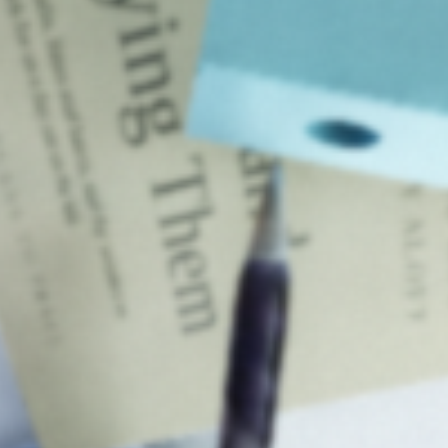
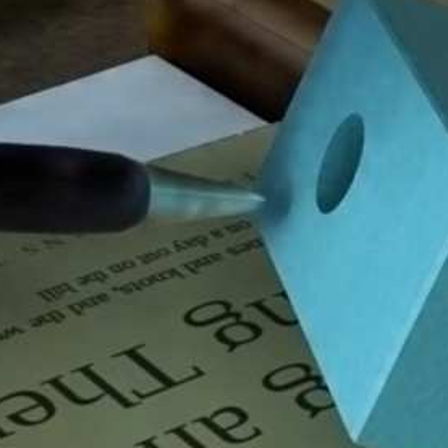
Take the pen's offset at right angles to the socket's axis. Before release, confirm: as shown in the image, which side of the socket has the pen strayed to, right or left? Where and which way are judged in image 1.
Left
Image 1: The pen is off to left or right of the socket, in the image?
Left
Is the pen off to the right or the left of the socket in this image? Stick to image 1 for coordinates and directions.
The left
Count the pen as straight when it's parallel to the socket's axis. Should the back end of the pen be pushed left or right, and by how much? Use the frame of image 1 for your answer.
Left, 5°
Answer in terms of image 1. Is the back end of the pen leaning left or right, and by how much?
Right, 5°
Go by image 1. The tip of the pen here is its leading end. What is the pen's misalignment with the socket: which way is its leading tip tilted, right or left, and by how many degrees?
Left, 5 degrees
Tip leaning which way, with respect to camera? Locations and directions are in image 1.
Toward the camera.
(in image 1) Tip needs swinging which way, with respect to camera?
Away from the camera.
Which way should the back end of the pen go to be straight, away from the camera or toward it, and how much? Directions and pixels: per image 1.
Toward the camera, 14 degrees.
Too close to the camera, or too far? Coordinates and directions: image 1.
Too far.
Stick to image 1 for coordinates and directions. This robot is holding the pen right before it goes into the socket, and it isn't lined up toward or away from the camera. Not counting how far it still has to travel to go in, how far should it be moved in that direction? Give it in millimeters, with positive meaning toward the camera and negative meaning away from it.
+8 mm
